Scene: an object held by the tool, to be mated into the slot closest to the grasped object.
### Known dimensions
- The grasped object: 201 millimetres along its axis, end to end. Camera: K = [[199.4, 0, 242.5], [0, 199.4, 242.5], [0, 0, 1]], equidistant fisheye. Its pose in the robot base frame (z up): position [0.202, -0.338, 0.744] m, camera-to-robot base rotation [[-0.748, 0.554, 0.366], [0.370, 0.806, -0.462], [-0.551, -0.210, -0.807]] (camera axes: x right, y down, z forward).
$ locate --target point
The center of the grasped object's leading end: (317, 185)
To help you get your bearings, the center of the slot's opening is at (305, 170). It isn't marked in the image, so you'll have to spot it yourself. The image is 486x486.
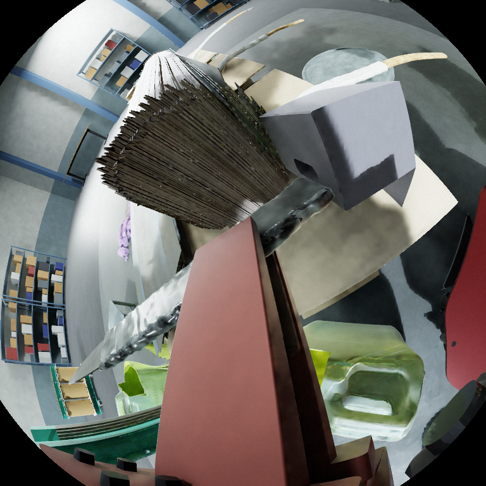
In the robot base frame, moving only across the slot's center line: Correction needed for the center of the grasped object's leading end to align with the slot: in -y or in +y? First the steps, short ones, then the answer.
Move down in the image ≈ -8.0 mm, along [0.13, 0.82, -0.55]
Move away from the camera ≈ 14.8 mm, along [0.19, -0.57, -0.80]
y: -8.0 × 0.82 + 14.8 × -0.57 = -15.0 mm
=> -y
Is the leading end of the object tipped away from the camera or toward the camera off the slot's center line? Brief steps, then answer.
If it were straight, the object would be seen about 73° from end-on
It's seen about 67° from end-on
Its tail end leans 73 - 67 = 6° toward the camera, so its leading end points away from the camera
=> Away
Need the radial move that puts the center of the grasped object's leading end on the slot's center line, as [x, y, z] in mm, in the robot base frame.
[1.8, -15.0, -7.5]
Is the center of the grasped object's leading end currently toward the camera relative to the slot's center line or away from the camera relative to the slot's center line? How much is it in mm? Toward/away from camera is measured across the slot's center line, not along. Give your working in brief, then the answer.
Leading end at (317, 185), slot at (305, 170)
Gap along the axis ≈ 3.2 mm
Pushed straight in, it lands at (324, 182)
Its miss has a component of 10.5 px toward the camera
Scale that way ≈ 0.71 px/mm
Offset = 10.5 / 0.71 = 14.8 mm
=> Toward, 14.8 mm
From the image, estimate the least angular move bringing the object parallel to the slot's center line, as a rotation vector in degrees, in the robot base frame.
[2, 1, -10]
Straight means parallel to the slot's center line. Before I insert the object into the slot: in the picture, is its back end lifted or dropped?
Dropped
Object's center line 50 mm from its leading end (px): (213, 267)
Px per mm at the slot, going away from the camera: 0.6
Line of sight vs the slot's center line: 74°
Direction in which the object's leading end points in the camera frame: [0.79, -0.62, -0.06]
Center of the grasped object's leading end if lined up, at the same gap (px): (299, 173)
